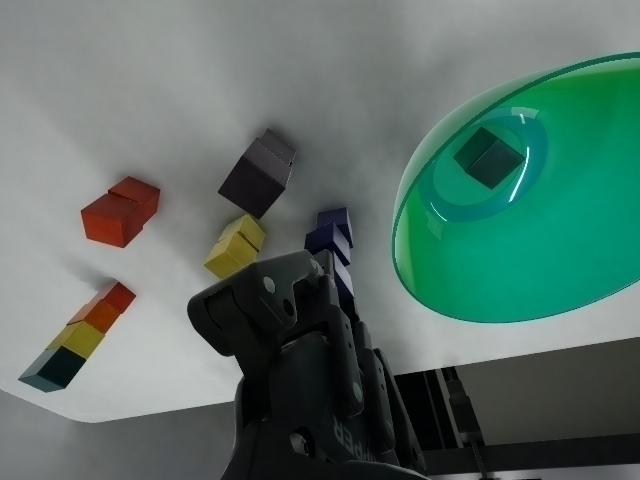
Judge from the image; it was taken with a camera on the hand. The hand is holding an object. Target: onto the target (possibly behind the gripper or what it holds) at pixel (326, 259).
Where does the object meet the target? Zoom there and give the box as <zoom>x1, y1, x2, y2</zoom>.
<zoom>290, 220, 390, 320</zoom>
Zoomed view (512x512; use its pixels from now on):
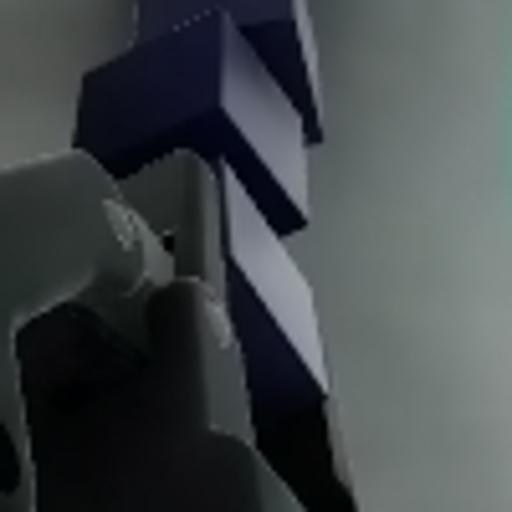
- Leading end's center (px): (188, 263)
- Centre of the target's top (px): (188, 203)
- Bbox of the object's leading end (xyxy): [61, 152, 312, 365]
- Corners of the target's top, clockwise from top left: (62, 178), (220, 104), (312, 228), (160, 292)
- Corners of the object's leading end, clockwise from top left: (61, 236), (221, 152), (312, 289), (157, 365)
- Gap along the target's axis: 7.2 mm
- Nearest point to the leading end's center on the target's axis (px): (187, 238)
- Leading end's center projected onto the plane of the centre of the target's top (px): (189, 228)
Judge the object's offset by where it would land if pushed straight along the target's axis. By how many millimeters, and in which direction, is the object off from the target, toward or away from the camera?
4.7 mm away from the camera
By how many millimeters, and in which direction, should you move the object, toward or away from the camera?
4.7 mm toward the camera
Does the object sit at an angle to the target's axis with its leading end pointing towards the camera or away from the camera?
Away
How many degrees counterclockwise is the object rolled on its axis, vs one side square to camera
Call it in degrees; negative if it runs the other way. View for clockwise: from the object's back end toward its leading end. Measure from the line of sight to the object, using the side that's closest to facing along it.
29
